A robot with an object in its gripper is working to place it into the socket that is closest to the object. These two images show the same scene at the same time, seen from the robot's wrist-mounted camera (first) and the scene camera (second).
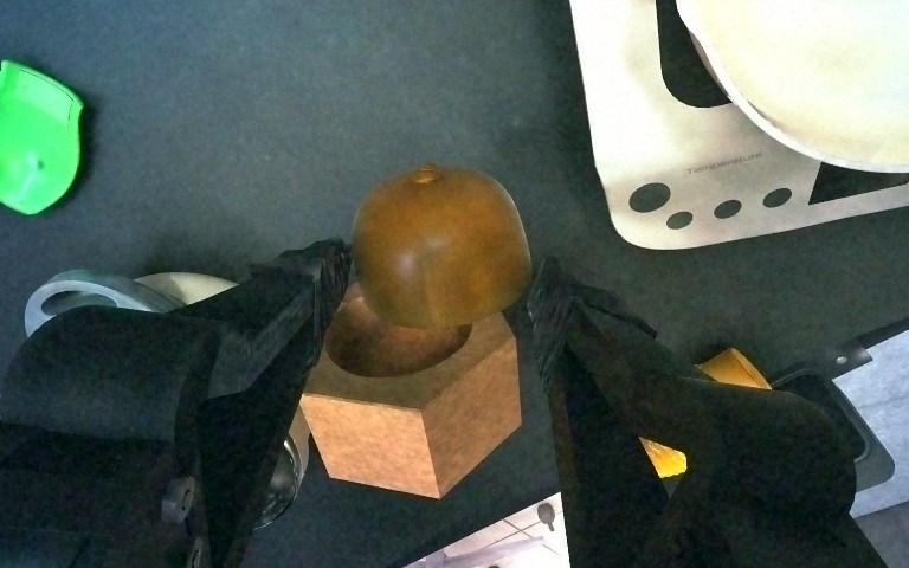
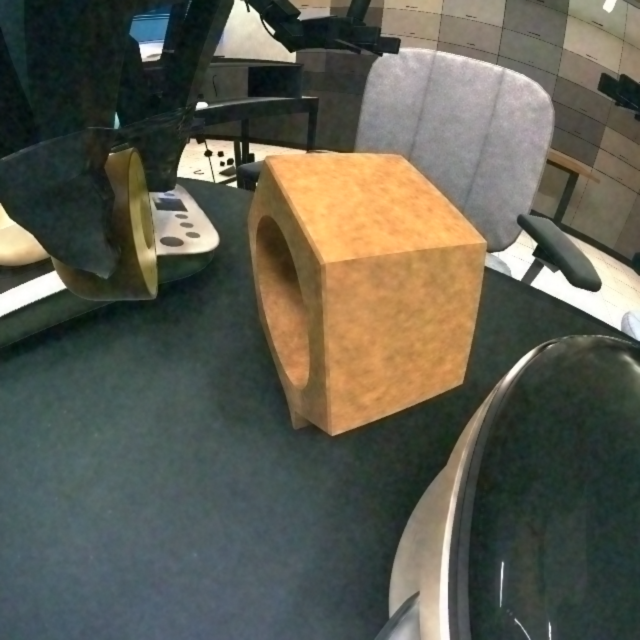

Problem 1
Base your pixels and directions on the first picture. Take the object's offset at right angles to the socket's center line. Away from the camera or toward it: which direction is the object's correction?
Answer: Away from the camera.

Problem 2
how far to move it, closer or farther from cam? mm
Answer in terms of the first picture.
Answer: farther, 25.8 mm

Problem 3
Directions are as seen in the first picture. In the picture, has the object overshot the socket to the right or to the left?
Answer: It has overshot to the right.

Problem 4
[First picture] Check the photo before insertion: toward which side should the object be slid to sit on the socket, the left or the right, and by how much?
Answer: The left, 16.5 mm

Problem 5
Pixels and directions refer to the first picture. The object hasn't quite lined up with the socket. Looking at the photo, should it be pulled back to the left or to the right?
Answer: It should be pulled back to the left.
